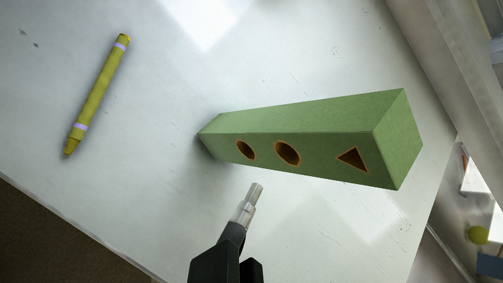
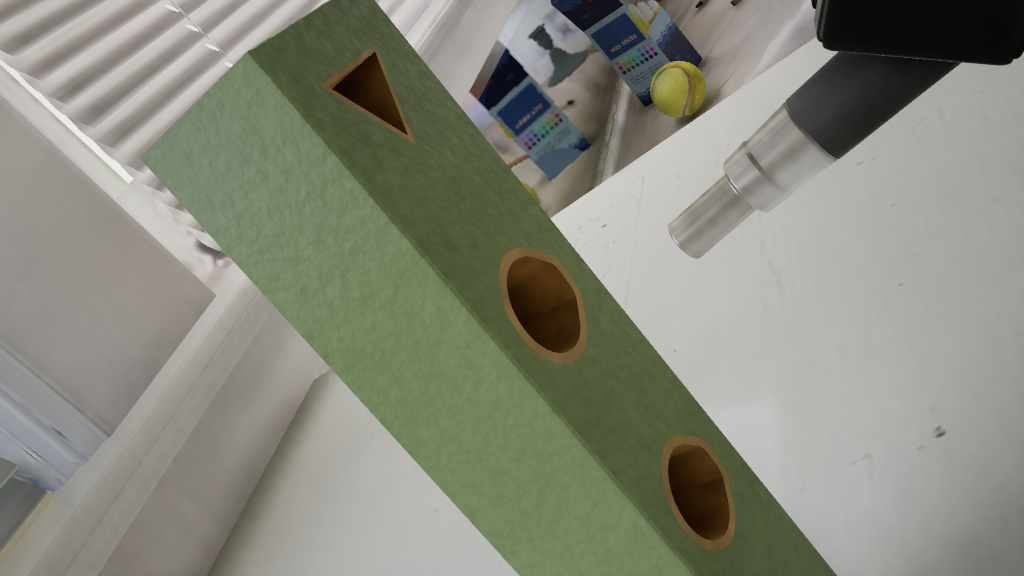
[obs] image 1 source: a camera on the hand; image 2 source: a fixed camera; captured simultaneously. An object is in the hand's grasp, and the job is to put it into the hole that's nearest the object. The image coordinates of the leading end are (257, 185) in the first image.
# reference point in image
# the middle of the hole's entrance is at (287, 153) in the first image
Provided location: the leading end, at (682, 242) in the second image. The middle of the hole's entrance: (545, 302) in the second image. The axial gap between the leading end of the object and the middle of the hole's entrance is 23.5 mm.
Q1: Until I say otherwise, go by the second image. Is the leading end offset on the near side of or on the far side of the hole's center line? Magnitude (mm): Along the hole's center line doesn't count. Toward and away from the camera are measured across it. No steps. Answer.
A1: 1 mm to the far side
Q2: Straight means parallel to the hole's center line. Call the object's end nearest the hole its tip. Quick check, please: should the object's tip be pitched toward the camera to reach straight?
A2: No
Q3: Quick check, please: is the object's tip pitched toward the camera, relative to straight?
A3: Yes
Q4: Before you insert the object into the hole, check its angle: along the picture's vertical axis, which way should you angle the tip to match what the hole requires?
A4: Up
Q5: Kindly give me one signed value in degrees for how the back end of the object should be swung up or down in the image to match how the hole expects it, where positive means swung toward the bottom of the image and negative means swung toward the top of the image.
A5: +12°
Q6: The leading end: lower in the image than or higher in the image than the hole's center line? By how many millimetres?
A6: 2 mm lower
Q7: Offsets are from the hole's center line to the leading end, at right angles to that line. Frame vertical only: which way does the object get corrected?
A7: Toward the top
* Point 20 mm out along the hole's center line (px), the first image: (264, 180)
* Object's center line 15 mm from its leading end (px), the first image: (244, 212)
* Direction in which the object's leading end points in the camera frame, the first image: [0.43, -0.77, 0.48]
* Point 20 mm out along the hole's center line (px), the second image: (652, 244)
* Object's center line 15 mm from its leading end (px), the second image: (768, 168)
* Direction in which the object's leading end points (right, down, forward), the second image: [-0.65, 0.61, 0.46]
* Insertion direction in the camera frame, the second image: [-0.70, 0.40, 0.59]
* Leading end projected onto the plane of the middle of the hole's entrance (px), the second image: (555, 310)
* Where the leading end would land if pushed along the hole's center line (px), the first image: (285, 154)
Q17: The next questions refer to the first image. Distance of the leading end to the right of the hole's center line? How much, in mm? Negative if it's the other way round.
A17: -1
